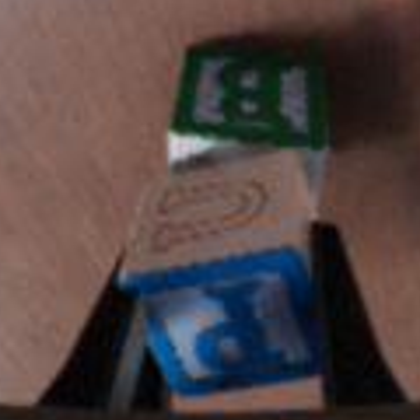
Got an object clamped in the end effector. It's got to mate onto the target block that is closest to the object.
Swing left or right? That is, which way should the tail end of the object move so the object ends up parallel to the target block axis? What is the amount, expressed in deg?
right, 0.5°
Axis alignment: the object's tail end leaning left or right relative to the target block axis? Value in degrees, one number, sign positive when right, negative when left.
-0.5
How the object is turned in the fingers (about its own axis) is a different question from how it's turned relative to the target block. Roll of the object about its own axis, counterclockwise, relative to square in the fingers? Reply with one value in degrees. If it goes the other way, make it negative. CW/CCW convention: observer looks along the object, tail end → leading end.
10.9
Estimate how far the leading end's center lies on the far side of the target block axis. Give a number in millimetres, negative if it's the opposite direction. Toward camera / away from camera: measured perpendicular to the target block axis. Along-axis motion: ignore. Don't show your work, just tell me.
3.0
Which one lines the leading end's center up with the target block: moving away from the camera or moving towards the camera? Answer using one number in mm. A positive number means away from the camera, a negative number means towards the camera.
-3.0
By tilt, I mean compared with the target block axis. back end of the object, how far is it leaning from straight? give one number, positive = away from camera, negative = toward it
-10.3°
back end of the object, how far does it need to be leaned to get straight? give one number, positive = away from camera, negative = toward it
+10.3°
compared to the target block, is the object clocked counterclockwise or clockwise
counterclockwise
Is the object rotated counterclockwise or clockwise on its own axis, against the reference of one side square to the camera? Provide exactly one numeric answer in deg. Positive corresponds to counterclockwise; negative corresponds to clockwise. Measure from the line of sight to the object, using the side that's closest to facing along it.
20.9
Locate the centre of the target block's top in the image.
[242, 196]
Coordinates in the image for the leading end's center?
[240, 225]
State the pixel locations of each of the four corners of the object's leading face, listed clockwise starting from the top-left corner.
[142, 178], [295, 145], [334, 266], [192, 294]
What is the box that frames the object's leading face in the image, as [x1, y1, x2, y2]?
[142, 145, 334, 294]
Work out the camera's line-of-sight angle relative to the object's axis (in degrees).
36.8°
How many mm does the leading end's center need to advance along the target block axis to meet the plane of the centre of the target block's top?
5.1 mm
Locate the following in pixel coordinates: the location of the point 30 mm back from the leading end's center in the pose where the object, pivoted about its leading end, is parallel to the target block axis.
[231, 350]
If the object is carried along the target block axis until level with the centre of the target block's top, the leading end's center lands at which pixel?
[242, 207]
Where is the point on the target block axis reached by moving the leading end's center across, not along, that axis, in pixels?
[240, 214]
